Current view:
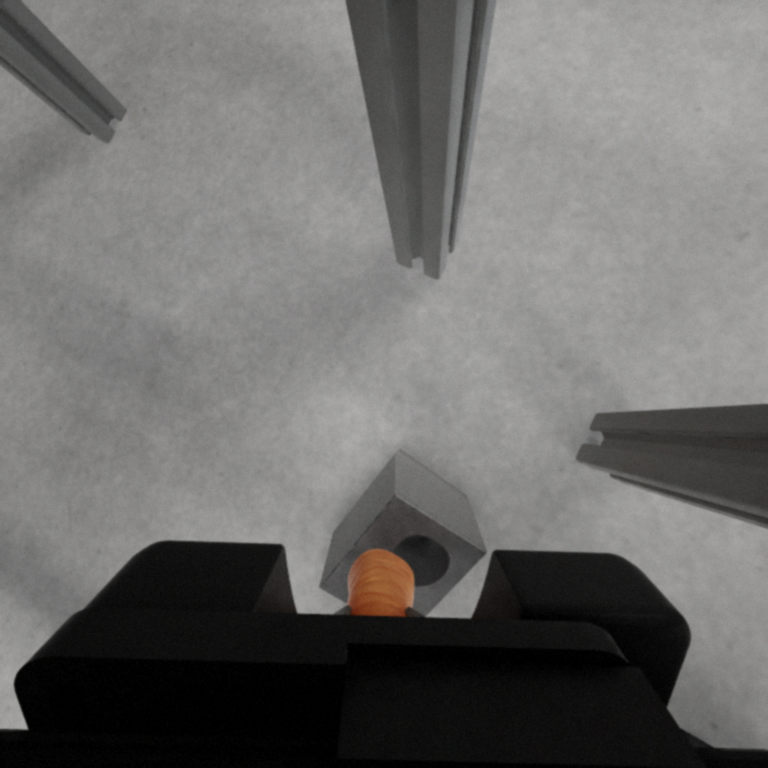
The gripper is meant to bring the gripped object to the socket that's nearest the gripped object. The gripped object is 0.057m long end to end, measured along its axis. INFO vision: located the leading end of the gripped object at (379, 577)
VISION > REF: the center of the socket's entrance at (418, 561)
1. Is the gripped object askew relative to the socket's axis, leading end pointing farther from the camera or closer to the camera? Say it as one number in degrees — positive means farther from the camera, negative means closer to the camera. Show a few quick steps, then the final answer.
If it were straight, the gripped object would be seen about 45° from end-on
It's seen about 40° from end-on
Its rear end leans 45 - 40 = 5° closer to the camera, so its leading end points farther from the camera
So: 5
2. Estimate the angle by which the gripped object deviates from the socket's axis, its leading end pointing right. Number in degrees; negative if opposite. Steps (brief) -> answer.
Leading end at (379, 577)
20 mm back along its center line: (378, 612)
If it were straight, that would be at (377, 615)
The difference has a component of 0.7 px right
At about 2.4 px/mm, that's 0.7 / 2.4 = 0.3 mm
Its rear end leans asin(0.3 / 20) = 1° that way, so its leading end points left
So: -1
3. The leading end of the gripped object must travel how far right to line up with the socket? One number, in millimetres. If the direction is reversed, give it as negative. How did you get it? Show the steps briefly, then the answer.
Leading end at (379, 577), socket at (418, 561)
Gap along the axis ≈ 21.3 mm
Pushed straight in, it lands at (381, 544)
Its miss has a component of 36.3 px left
Scale that way ≈ 1.86 px/mm
Offset = 36.3 / 1.86 = 19.5 mm
So: 19.5
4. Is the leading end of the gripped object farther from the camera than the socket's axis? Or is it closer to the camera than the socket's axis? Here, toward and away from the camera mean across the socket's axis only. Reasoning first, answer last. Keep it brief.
Leading end at (379, 577), socket at (418, 561)
Gap along the axis ≈ 21.3 mm
Pushed straight in, it lands at (381, 544)
Its miss has a component of 16.6 px closer to the camera
Scale that way ≈ 1.55 px/mm
Offset = 16.6 / 1.55 = 10.7 mm
So: Closer
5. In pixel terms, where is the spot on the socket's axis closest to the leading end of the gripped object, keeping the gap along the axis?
(420, 595)
